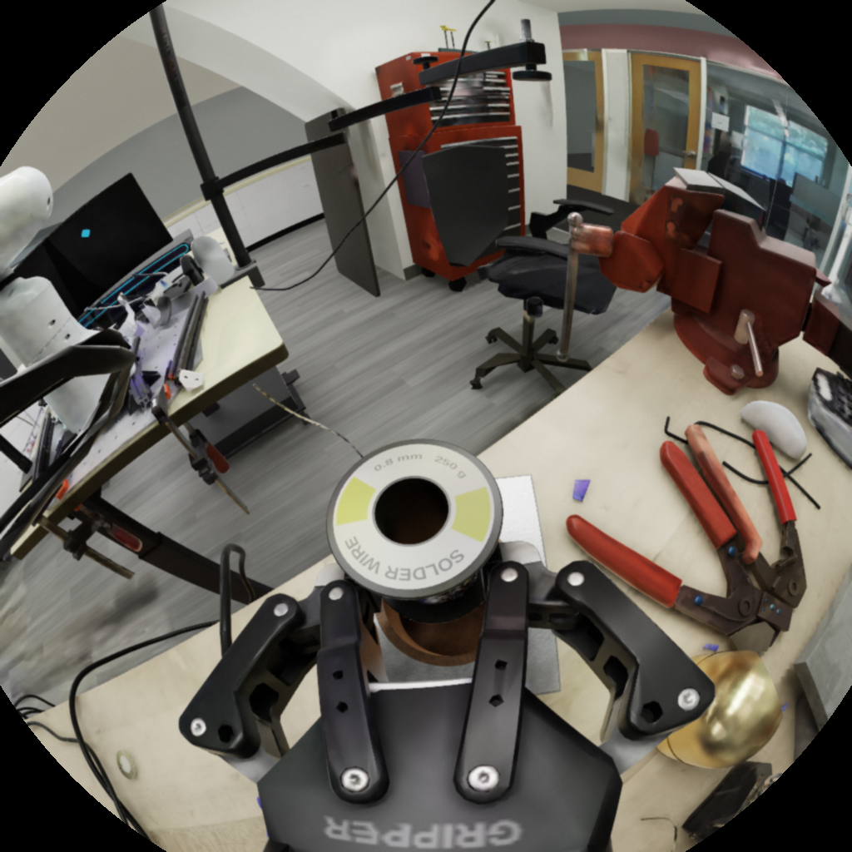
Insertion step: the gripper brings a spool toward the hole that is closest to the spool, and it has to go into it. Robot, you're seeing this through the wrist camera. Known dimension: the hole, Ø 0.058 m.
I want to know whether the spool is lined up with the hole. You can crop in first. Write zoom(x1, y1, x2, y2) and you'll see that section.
zoom(300, 360, 670, 730)
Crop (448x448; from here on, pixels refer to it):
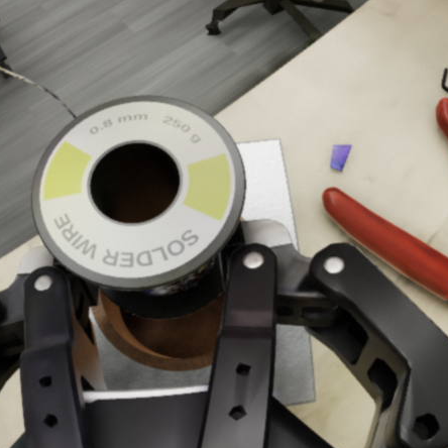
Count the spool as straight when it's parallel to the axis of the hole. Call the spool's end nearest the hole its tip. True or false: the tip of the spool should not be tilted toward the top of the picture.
False
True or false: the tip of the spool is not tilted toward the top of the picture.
True
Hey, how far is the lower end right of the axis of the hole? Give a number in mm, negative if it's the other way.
-5
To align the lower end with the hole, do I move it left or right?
Right
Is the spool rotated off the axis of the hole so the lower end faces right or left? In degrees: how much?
0°
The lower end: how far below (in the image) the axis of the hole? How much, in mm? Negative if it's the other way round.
-13
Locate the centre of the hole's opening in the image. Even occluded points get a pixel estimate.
(178, 280)
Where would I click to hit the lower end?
(163, 246)
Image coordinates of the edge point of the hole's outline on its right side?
(259, 274)
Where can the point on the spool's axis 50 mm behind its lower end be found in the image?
(140, 189)
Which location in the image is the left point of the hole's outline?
(99, 281)
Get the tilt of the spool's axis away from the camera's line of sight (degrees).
18°
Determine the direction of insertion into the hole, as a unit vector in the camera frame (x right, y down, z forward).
[0.15, 0.62, 0.77]
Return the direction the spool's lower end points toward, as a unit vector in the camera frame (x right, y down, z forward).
[0.14, 0.64, 0.76]
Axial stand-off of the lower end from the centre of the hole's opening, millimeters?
Can't tell exactly from nearly end-on: probably 0 to 11 mm. A look from the side would help.
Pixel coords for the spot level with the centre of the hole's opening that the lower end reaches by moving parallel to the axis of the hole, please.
(164, 248)
